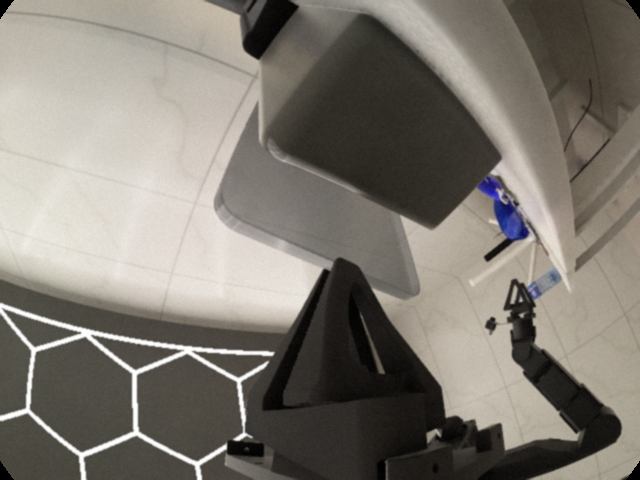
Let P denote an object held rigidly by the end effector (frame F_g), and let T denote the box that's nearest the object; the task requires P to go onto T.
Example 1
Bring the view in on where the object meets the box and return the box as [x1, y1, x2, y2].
[170, 50, 560, 440]
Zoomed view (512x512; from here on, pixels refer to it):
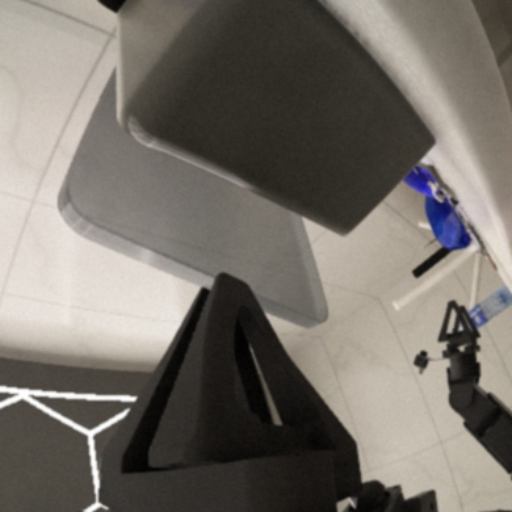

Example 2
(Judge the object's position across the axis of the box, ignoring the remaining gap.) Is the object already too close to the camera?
Yes

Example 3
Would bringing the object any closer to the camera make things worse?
Yes

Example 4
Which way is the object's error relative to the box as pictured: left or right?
Right

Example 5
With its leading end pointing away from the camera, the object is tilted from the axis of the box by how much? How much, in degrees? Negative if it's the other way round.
-3

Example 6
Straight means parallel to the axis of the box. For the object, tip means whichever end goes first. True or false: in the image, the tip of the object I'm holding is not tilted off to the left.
True

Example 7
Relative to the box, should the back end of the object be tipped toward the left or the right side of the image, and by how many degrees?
Toward the right side, 4 degrees

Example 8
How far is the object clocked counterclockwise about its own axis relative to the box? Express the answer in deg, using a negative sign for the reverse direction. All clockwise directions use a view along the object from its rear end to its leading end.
9
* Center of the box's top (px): (215, 95)
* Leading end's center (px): (215, 142)
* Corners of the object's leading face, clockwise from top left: (133, 32), (268, 123), (333, 328), (54, 208)
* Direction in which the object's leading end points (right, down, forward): [0.60, -0.53, -0.60]
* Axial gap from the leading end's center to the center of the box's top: 17.9 mm
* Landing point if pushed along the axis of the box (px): (233, 119)
